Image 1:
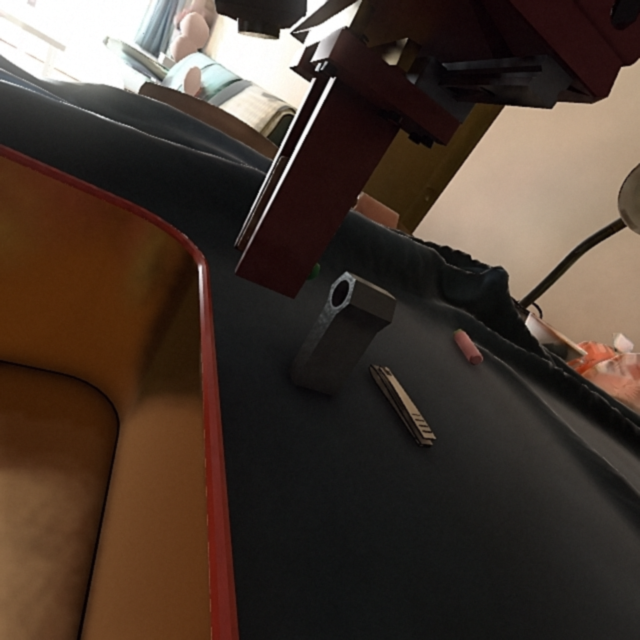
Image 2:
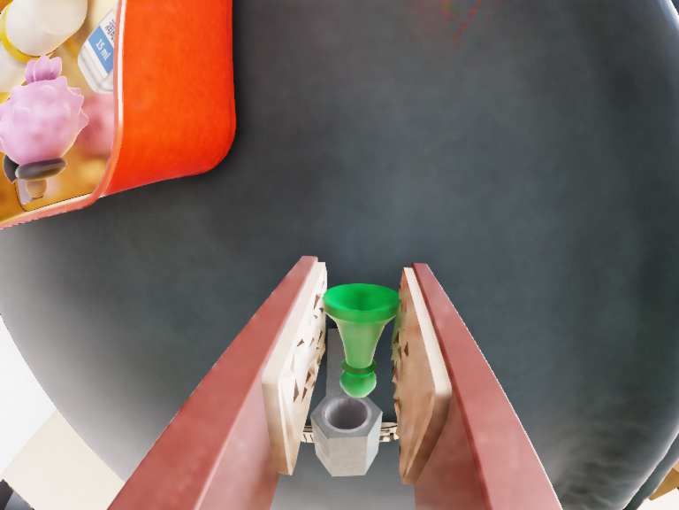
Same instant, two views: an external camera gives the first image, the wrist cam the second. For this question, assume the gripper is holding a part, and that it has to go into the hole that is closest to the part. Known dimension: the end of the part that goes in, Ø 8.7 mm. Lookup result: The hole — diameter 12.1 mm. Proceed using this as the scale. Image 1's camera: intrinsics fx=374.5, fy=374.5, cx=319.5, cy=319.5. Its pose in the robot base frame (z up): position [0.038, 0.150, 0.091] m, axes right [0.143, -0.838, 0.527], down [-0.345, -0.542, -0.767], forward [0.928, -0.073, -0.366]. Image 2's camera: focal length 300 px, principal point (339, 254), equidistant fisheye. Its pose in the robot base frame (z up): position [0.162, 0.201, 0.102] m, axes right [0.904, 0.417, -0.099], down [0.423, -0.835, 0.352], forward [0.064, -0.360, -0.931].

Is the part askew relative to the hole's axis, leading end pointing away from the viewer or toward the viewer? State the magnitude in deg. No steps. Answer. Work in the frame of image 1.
toward, 3°
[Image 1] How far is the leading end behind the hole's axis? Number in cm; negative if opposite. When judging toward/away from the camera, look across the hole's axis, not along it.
0.20
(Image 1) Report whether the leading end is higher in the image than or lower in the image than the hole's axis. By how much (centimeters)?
higher, 0.39 cm
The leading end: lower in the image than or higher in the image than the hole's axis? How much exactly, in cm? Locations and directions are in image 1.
higher, 0.39 cm
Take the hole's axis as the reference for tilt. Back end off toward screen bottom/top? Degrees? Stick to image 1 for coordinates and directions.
Toward screen bottom, 7°
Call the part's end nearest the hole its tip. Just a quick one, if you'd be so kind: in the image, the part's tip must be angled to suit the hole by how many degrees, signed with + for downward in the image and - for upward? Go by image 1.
+7°
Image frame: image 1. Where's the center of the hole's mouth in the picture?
(340, 293)
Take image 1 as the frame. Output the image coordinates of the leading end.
(318, 272)
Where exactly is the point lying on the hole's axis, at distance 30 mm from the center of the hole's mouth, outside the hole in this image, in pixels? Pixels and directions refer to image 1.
(277, 264)
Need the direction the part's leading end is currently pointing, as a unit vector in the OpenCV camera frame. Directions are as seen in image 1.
[0.88, 0.24, 0.41]
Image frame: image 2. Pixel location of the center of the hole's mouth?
(346, 413)
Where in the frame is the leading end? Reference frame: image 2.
(357, 392)
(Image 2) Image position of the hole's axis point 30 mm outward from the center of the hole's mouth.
(345, 329)
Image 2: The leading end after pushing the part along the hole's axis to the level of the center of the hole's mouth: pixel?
(356, 421)
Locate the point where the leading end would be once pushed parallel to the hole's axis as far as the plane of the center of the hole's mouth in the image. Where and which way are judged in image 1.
(341, 284)
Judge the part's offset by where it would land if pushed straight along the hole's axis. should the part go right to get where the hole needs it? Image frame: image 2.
no
